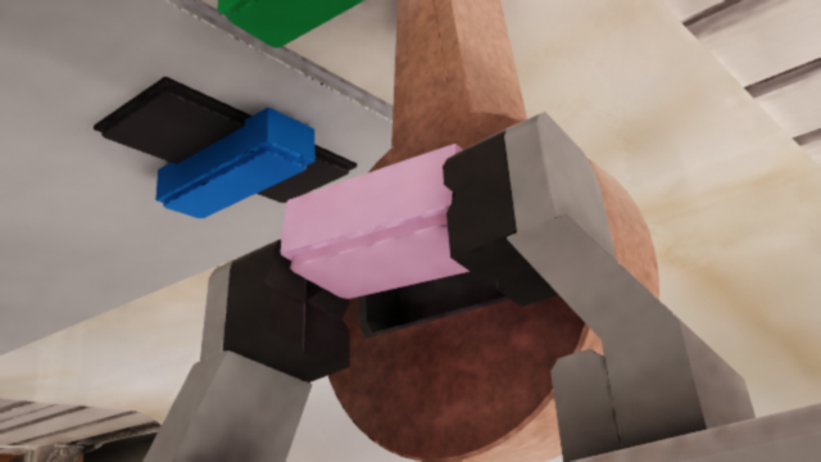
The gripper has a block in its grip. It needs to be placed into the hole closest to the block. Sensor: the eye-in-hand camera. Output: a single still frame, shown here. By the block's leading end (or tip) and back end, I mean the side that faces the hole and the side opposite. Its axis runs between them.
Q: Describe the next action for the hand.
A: Swing the block's back end 10° toward the bottom of the picture, pivoting on its leading end. Turn it 2° counterclockwise, as seen from its back end. Move the block 3 mm toward the bottom of the picture and 4 mm to the far side. Then slide it straight in.

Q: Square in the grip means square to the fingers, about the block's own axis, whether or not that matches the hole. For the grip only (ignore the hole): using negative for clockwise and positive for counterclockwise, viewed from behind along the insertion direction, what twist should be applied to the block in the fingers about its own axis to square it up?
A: 9°

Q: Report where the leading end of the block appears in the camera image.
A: [425, 252]

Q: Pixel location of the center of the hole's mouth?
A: [437, 277]

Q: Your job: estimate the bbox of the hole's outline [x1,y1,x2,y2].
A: [365, 213, 524, 334]

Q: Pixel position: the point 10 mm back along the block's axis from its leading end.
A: [385, 225]

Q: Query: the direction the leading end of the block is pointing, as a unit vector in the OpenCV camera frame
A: [0.60, 0.42, 0.69]

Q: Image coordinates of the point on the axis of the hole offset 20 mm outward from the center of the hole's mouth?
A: [353, 248]

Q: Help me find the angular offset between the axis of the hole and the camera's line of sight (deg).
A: 42

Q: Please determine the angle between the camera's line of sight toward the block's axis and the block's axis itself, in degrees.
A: 45

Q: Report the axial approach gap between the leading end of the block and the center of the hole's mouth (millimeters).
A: 9

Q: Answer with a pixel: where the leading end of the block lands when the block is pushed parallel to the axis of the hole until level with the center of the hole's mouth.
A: [460, 265]
